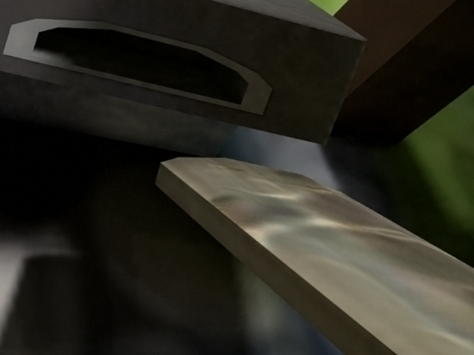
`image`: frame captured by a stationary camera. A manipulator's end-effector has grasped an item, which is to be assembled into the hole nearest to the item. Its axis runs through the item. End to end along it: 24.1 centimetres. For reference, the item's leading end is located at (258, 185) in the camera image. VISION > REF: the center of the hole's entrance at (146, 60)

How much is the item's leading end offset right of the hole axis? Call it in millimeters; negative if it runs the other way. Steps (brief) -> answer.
Leading end at (258, 185), hole at (146, 60)
Gap along the axis ≈ 5.7 mm
Pushed straight in, it lands at (249, 173)
Its miss has a component of 108.0 px right
Scale that way ≈ 4.51 px/mm
Offset = 108.0 / 4.51 = 23.9 mm
Answer: 23.9

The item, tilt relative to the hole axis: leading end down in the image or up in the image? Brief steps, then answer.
Leading end at (258, 185)
50 mm back along its center line: (386, 271)
If it were straight, that would be at (366, 326)
The difference has a component of 49.8 px up in the image
At about 5.28 px/mm, that's 49.8 / 5.28 = 9.4 mm
Its rear end leans asin(9.4 / 50) = 11° that way, so its leading end points down in the image
Answer: down

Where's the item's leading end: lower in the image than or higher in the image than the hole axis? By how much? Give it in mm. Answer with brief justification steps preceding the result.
Leading end at (258, 185), hole at (146, 60)
Gap along the axis ≈ 5.7 mm
Pushed straight in, it lands at (249, 173)
Its miss has a component of 121.4 px down in the image
Scale that way ≈ 4.3 px/mm
Offset = 121.4 / 4.3 = 28.2 mm
Answer: 28.2 mm lower

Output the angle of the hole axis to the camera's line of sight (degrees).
24

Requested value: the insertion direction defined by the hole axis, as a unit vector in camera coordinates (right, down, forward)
[-0.19, -0.30, 0.93]

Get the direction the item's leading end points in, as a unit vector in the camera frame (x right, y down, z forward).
[-0.25, -0.11, 0.96]
